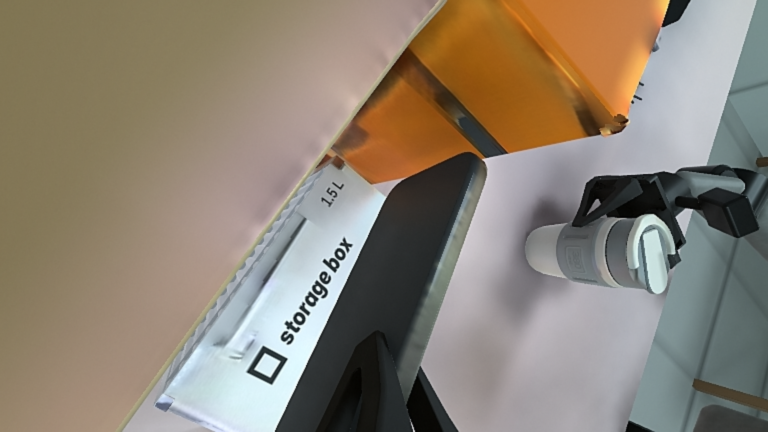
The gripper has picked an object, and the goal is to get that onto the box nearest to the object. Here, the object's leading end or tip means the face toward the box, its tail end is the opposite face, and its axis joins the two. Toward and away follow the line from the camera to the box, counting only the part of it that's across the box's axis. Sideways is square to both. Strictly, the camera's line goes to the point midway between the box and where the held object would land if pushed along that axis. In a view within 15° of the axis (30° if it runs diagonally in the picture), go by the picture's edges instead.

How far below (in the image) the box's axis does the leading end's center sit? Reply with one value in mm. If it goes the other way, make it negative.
-2.6
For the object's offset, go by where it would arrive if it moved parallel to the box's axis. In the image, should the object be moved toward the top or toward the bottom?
Bottom
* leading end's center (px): (339, 312)
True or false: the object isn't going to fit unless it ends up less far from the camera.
False
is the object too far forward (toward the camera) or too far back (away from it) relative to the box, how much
too far forward, 8.9 mm
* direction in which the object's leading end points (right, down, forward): [-0.49, 0.16, 0.86]
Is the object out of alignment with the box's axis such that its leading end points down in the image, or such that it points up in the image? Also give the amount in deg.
7° down
